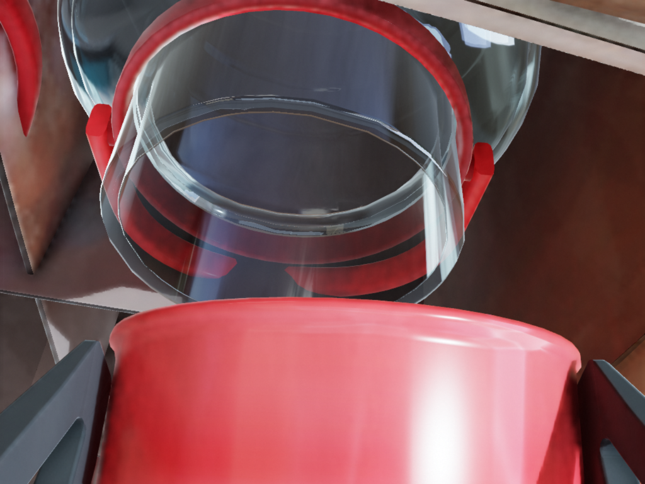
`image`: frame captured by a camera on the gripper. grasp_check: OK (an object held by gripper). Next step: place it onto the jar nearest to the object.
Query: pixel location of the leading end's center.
[341, 356]
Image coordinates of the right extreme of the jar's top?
[461, 255]
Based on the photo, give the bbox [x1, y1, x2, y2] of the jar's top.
[99, 99, 464, 334]
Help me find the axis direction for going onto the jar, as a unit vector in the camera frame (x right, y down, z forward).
[0.05, -0.78, 0.62]
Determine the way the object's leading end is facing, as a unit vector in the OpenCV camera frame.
[0.05, -0.94, 0.35]
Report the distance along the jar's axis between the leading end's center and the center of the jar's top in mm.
31.7 mm
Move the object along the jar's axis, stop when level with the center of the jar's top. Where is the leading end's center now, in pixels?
[344, 254]
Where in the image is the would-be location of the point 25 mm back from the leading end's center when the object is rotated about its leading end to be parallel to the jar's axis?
[338, 457]
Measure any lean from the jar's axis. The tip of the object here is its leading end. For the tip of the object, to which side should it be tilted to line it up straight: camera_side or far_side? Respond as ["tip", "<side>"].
["tip", "far_side"]
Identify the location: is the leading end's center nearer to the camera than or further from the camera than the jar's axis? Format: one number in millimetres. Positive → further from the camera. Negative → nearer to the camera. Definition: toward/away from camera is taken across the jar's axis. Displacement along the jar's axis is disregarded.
+3.3
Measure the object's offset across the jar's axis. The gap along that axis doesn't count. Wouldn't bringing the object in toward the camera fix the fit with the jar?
Yes
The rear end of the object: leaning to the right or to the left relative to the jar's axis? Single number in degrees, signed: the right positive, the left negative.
0
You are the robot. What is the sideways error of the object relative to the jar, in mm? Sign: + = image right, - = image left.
+17.3 mm
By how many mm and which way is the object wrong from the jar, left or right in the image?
17.3 mm right
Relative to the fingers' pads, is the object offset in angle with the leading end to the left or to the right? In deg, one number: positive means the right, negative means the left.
+1
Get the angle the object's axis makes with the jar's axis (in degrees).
18°
